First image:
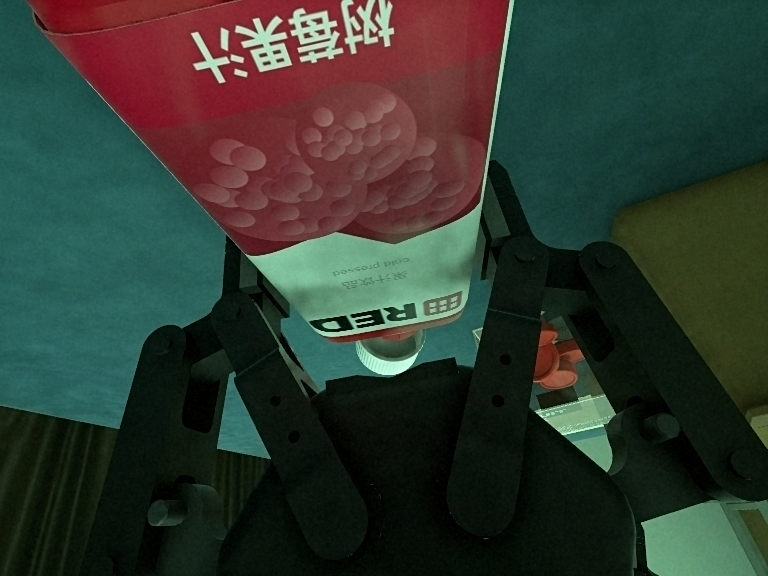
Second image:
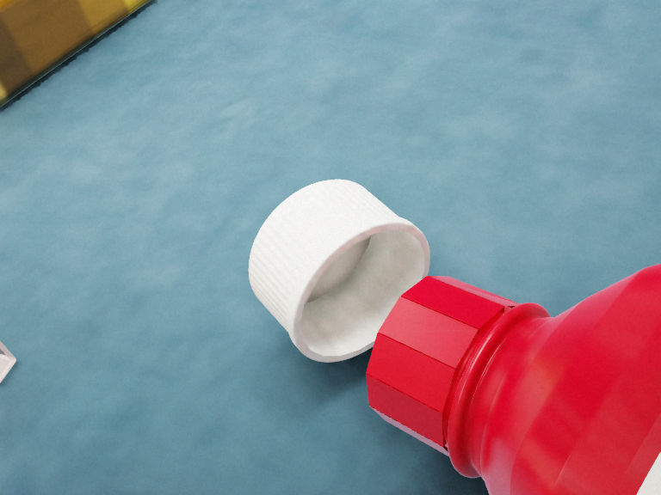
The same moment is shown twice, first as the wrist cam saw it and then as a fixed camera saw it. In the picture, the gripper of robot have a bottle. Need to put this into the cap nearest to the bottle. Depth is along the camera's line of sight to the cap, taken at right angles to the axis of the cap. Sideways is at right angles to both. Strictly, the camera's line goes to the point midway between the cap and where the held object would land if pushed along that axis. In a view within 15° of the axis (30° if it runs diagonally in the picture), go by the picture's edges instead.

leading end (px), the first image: (395, 309)
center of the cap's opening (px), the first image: (391, 328)
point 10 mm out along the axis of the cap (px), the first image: (393, 319)
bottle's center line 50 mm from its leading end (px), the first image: (382, 265)
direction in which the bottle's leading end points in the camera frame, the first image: [0.13, 0.40, 0.91]
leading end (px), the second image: (417, 348)
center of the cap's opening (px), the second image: (365, 295)
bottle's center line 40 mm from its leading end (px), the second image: (594, 431)
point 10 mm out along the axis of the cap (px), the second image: (392, 321)
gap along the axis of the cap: 18.1 mm
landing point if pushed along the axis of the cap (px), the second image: (366, 299)
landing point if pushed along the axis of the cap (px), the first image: (390, 326)
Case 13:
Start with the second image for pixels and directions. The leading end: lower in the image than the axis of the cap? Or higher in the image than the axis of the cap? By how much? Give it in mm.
lower, 0.4 mm
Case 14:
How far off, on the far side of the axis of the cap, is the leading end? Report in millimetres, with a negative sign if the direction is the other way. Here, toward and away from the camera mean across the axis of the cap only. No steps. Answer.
1.5
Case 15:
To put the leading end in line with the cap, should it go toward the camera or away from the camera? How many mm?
toward, 1.5 mm
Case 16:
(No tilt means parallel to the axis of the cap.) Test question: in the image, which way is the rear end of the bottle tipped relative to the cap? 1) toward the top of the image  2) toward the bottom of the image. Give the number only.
1
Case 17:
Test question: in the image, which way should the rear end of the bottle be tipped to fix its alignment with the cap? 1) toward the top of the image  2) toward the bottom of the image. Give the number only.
2
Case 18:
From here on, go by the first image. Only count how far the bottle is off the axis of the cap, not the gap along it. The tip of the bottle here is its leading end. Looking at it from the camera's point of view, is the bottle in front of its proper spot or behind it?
behind
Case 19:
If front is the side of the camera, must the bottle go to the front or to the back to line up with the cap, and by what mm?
To the front, 1.4 mm.
